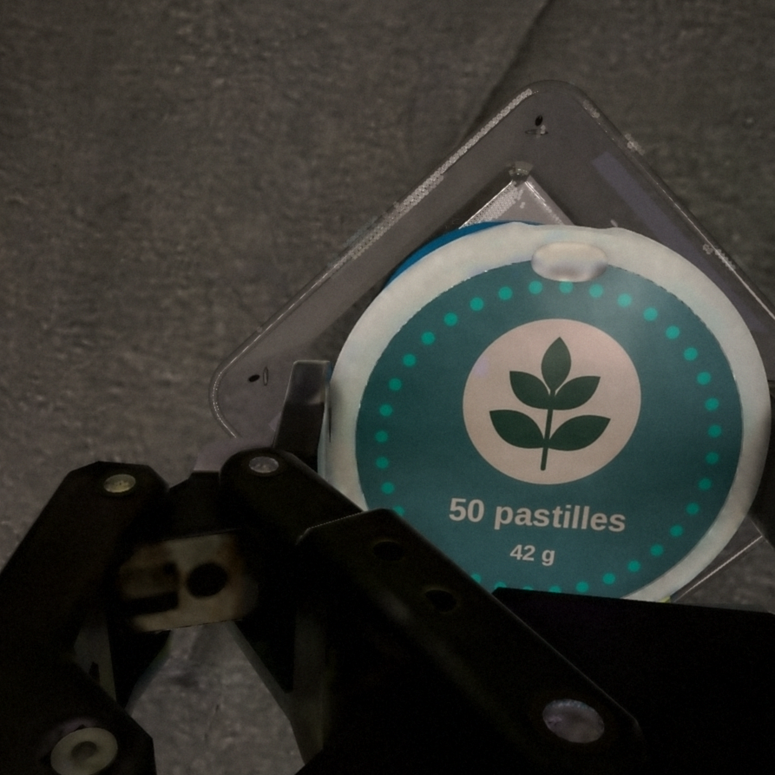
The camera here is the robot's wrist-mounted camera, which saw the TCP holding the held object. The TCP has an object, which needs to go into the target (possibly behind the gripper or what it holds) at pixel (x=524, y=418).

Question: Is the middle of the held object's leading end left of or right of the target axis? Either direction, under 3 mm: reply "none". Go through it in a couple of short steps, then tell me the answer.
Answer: Leading end at (540, 435), target at (524, 418)
Gap along the axis ≈ 20.1 mm
Pushed straight in, it lands at (530, 412)
Its miss has a component of 5.9 px right
Scale that way ≈ 5.04 px/mm
Offset = 5.9 / 5.04 = 1.2 mm
Answer: none
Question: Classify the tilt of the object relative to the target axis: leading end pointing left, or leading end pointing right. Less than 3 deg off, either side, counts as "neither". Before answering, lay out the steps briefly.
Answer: Leading end at (540, 435)
10 mm back along its center line: (550, 458)
If it were straight, that would be at (546, 450)
The difference has a component of 4.9 px right
At about 6.1 px/mm, that's 4.9 / 6.1 = 0.8 mm
Its back end leans asin(0.8 / 10) = 5° that way, so its leading end points left
Answer: Left
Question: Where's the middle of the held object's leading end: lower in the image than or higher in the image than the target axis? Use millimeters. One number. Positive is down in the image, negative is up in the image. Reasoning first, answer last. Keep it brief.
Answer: Leading end at (540, 435), target at (524, 418)
Gap along the axis ≈ 20.1 mm
Pushed straight in, it lands at (530, 412)
Its miss has a component of 6.6 px up in the image
Scale that way ≈ 4.84 px/mm
Offset = 6.6 / 4.84 = 1.4 mm
Answer: -1.4
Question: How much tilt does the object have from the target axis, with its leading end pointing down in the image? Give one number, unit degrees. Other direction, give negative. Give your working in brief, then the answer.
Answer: Leading end at (540, 435)
10 mm back along its center line: (550, 458)
If it were straight, that would be at (546, 450)
The difference has a component of 8.2 px down in the image
At about 5.79 px/mm, that's 8.2 / 5.79 = 1.4 mm
Its back end leans asin(1.4 / 10) = 8° that way, so its leading end points up in the image
Answer: -8
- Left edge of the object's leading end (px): (323, 435)
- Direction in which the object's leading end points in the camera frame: [0.06, -0.28, 0.96]
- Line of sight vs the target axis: 13 deg
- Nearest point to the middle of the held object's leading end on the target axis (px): (533, 443)
